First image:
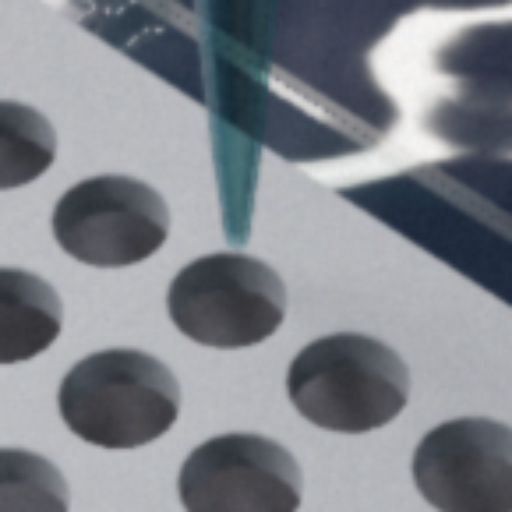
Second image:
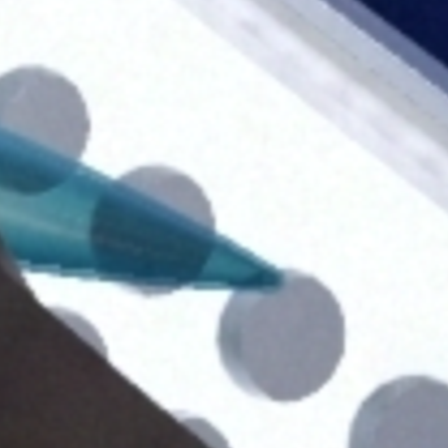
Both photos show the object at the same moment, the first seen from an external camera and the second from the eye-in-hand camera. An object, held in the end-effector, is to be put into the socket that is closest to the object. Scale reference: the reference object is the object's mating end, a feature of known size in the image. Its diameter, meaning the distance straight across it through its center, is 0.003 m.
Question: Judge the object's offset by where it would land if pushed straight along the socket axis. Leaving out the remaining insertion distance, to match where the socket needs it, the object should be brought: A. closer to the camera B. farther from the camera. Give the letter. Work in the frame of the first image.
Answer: A
